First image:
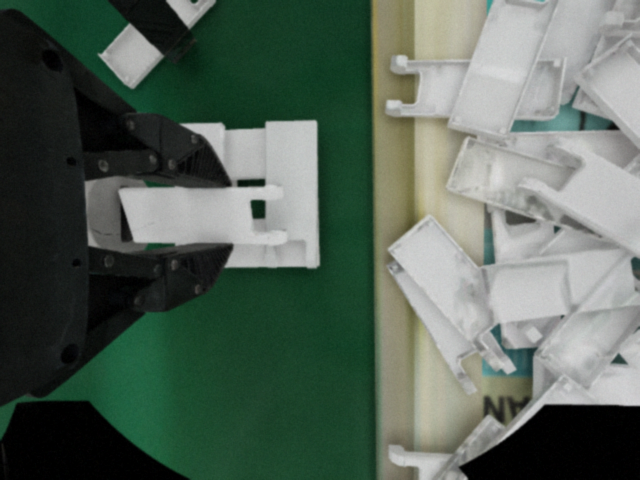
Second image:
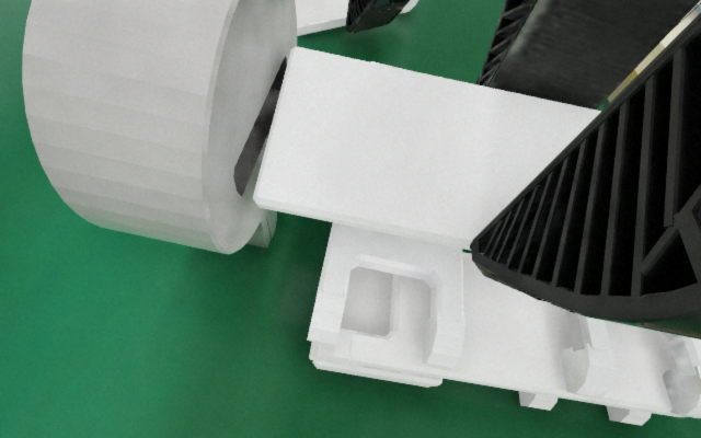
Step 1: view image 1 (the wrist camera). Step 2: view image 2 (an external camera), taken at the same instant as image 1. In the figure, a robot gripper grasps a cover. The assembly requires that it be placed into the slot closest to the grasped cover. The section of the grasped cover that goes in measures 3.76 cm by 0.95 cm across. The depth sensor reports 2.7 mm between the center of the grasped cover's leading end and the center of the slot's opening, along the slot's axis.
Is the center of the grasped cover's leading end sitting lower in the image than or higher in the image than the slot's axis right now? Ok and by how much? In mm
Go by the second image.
0.5 mm lower

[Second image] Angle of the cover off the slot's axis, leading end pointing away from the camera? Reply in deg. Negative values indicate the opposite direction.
1.3

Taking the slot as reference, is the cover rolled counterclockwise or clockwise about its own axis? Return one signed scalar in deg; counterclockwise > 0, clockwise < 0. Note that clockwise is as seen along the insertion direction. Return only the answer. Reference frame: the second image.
20.9

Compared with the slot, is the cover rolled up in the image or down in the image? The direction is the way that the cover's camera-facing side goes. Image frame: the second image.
down

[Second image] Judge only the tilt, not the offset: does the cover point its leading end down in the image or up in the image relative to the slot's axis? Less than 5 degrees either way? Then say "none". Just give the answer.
none

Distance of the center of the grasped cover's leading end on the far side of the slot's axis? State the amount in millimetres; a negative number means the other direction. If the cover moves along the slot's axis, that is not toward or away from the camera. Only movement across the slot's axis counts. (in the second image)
-0.7

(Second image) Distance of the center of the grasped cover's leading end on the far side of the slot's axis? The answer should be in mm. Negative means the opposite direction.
-0.7

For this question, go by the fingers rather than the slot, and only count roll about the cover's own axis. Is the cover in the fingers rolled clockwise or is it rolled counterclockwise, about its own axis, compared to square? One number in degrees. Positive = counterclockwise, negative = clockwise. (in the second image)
19.3
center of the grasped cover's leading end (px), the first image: (130, 215)
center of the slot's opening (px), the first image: (126, 214)
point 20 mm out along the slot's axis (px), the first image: (154, 214)
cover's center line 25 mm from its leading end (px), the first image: (164, 215)
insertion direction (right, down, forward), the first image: [-1.00, -0.02, 0.09]
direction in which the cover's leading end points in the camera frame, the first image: [-0.99, -0.02, 0.12]
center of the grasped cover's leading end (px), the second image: (275, 127)
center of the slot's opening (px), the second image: (264, 122)
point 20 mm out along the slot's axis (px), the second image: (349, 142)
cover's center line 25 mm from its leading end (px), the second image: (382, 149)
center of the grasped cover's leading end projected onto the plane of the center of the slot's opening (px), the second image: (263, 124)
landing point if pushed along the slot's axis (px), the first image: (126, 215)
